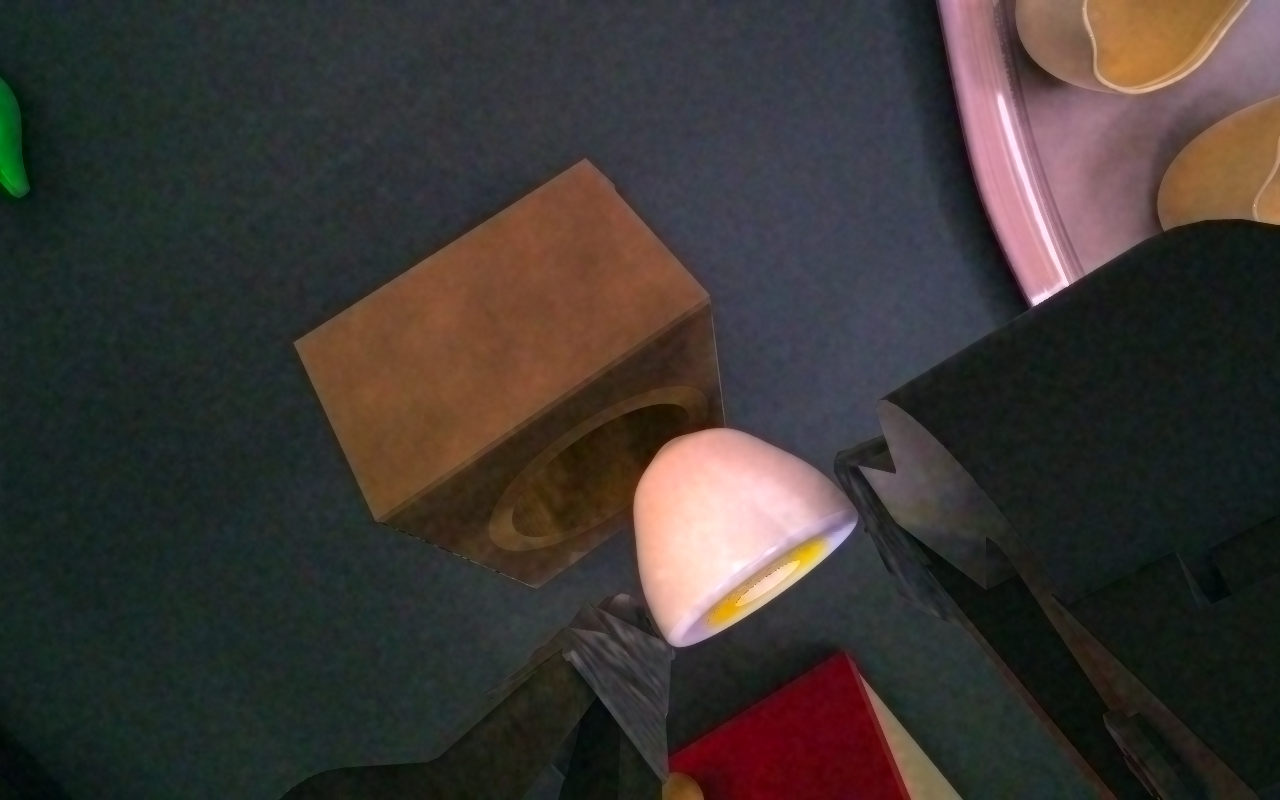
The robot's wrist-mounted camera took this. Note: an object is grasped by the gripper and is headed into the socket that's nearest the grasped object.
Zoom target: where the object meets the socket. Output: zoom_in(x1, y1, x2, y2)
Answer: zoom_in(430, 270, 870, 710)
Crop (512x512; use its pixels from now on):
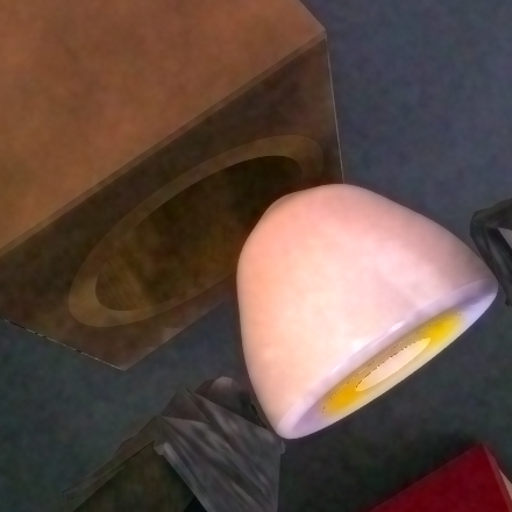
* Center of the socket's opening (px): (203, 237)
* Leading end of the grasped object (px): (278, 202)
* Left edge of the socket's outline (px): (105, 308)
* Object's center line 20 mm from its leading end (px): (348, 301)
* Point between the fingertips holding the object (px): (372, 328)
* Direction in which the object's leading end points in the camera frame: [-0.51, -0.73, 0.46]
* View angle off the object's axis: 67.3°
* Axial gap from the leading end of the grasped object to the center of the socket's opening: 3.0 mm
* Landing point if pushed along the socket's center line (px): (268, 189)
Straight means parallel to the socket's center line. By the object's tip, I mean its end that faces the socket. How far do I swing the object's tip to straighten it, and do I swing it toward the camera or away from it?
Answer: 2.5°, toward the camera
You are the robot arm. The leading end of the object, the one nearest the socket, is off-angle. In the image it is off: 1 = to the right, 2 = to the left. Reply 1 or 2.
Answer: 1
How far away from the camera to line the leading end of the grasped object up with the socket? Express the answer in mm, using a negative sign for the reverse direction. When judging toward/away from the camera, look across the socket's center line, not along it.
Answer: +0.6
